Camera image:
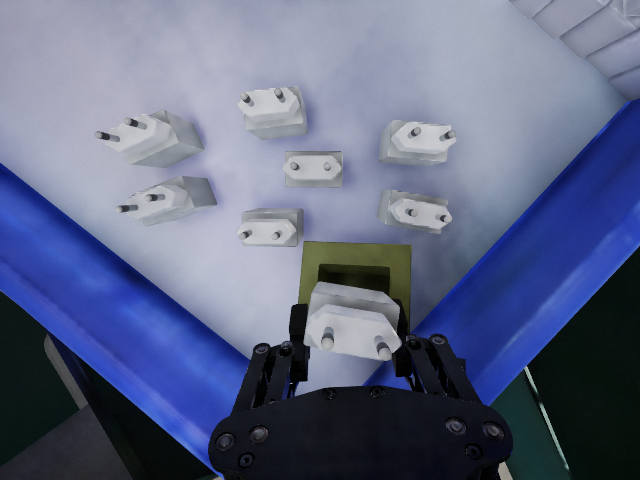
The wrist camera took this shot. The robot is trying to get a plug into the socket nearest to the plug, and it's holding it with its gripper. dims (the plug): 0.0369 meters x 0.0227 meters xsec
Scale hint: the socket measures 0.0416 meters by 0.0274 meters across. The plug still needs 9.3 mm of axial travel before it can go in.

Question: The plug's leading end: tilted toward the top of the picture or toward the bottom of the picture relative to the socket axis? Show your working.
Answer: Leading end at [347, 307]
50 mm back along its center line: [351, 326]
If it were straight, that would be at [334, 299]
The difference has a component of 26.9 px toward the bottom of the picture
At about 2.5 px/mm, that's 26.9 / 2.5 = 10.8 mm
Its tail end leans asin(10.8 / 50) = 12° that way, so its leading end points toward the top of the picture
Answer: up
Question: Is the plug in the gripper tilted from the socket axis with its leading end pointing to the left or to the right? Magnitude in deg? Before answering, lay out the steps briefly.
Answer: Leading end at [347, 307]
50 mm back along its center line: [351, 326]
If it were straight, that would be at [334, 299]
The difference has a component of 16.7 px to the right
At about 2.44 px/mm, that's 16.7 / 2.44 = 6.8 mm
Its tail end leans asin(6.8 / 50) = 8° that way, so its leading end points to the left
Answer: 8° left
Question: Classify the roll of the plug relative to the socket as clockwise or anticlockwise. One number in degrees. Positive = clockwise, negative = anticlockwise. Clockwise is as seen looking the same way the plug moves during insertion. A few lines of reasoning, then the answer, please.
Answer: Across its leading end, its midline runs from [314, 301] to [381, 312]
Matched to the socket, that would run from [314, 305] to [382, 309]
So it's rolled about 6° clockwise
Answer: 6
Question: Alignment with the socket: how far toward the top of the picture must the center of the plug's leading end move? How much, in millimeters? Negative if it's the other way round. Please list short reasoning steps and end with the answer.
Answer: Leading end at [347, 307], socket at [352, 288]
Gap along the axis ≈ 9.3 mm
Pushed straight in, it lands at [349, 308]
Its miss has a component of 19.5 px toward the bottom of the picture
Scale that way ≈ 1.77 px/mm
Offset = 19.5 / 1.77 = 11.0 mm
Answer: 11.0
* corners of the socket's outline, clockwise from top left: [319, 263], [390, 266], [388, 315], [315, 310]
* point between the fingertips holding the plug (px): [346, 321]
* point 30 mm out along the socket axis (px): [346, 281]
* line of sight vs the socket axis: 9°
